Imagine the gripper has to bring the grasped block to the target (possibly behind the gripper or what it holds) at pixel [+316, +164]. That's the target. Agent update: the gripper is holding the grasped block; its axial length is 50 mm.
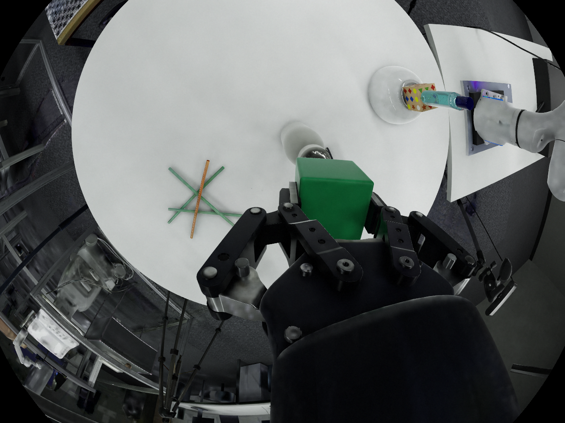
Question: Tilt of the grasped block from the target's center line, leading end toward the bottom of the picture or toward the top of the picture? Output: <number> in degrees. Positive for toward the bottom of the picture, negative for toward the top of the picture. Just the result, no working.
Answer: -2
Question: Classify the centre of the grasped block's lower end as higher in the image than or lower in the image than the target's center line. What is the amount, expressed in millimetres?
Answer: Higher, 5.6 mm
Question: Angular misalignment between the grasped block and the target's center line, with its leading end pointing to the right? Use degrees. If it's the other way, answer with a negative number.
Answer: 3
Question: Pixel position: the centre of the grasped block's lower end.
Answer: (322, 185)
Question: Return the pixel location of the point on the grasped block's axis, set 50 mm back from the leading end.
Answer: (334, 214)
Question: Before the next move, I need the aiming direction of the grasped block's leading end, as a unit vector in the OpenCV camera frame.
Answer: [0.01, -0.50, 0.87]
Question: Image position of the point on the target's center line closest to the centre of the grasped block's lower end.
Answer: (335, 191)
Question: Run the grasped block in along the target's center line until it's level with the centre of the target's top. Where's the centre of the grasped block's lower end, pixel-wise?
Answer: (307, 160)
